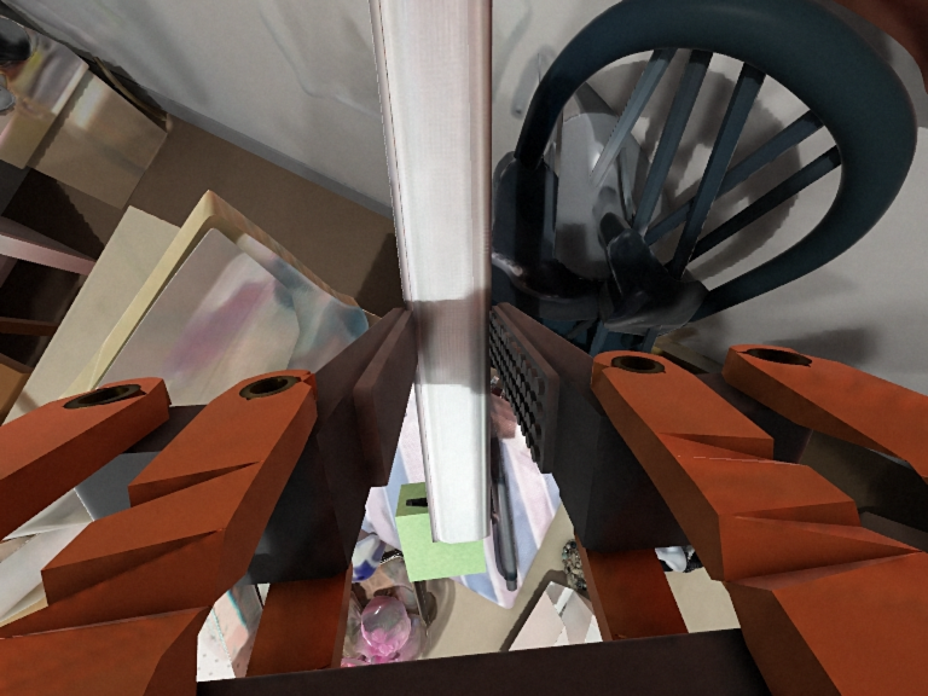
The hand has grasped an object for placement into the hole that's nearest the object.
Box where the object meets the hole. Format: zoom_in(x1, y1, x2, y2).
zoom_in(280, 336, 640, 696)
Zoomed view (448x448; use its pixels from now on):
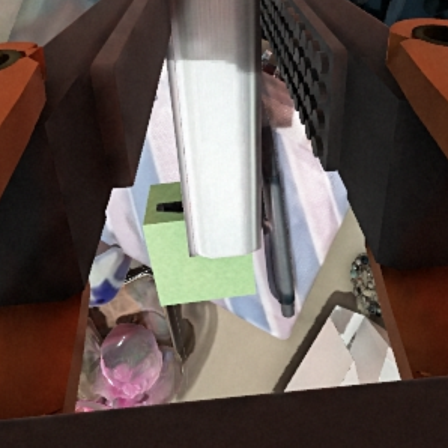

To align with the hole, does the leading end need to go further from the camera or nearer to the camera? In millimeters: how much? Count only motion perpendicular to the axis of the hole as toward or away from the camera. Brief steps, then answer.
Leading end at (225, 253), hole at (195, 205)
Gap along the axis ≈ 3.0 mm
Pushed straight in, it lands at (226, 258)
Its miss has a component of 58.6 px nearer to the camera
Scale that way ≈ 1.9 px/mm
Offset = 58.6 / 1.9 = 30.8 mm
Answer: 30.8 mm further

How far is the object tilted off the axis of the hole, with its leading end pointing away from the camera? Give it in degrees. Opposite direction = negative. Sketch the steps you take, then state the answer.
Leading end at (225, 253)
50 mm back along its center line: (220, 165)
If it were straight, that would be at (213, 160)
The difference has a component of 6.2 px nearer to the camera
At about 1.92 px/mm, that's 6.2 / 1.92 = 3.2 mm
Its back end leans asin(3.2 / 50) = 4° that way, so its leading end points further from the camera
Answer: 4

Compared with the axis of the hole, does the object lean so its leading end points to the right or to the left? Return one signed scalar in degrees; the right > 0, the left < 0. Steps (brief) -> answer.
Leading end at (225, 253)
50 mm back along its center line: (220, 165)
If it were straight, that would be at (213, 160)
The difference has a component of 5.9 px to the right
At about 2.67 px/mm, that's 5.9 / 2.67 = 2.2 mm
Its back end leans asin(2.2 / 50) = 3° that way, so its leading end points to the left
Answer: -3

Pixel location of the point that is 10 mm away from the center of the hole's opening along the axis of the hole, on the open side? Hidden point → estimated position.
(193, 189)

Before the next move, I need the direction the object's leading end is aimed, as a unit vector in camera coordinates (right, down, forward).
[0.03, 0.92, 0.40]

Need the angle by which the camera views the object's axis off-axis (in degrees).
33

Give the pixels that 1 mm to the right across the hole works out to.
2.0
